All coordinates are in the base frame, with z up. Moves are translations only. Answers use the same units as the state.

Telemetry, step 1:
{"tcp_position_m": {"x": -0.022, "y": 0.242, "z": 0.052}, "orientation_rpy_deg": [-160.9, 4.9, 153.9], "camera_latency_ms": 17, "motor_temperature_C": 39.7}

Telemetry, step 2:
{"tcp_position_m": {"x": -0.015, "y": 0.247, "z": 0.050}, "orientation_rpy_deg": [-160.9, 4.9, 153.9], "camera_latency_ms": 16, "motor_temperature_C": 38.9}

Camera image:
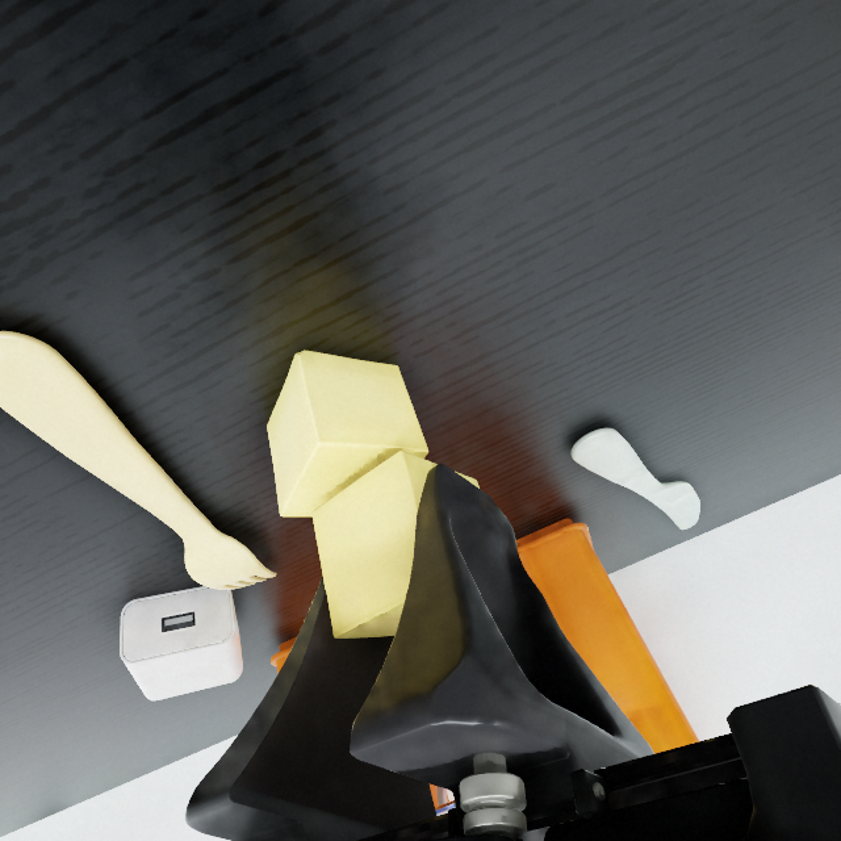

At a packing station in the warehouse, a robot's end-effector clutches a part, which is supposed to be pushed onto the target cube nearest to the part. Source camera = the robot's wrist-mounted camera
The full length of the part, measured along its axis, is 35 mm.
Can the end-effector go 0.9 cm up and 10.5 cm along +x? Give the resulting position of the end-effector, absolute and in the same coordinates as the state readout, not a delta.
{"x": 0.090, "y": 0.247, "z": 0.059}
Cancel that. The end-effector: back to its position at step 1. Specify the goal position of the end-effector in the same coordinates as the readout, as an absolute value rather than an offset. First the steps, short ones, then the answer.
Now at {"x": -0.015, "y": 0.247, "z": 0.050}
Move by {"x": -0.007, "y": -0.005, "z": 0.002}
x: -0.015 - 0.007 = -0.022
y: 0.247 - 0.005 = 0.242
z: 0.050 + 0.002 = 0.052
=> {"x": -0.022, "y": 0.242, "z": 0.052}
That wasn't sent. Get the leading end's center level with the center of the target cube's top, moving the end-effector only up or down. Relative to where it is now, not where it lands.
{"x": 0.000, "y": 0.000, "z": -0.007}
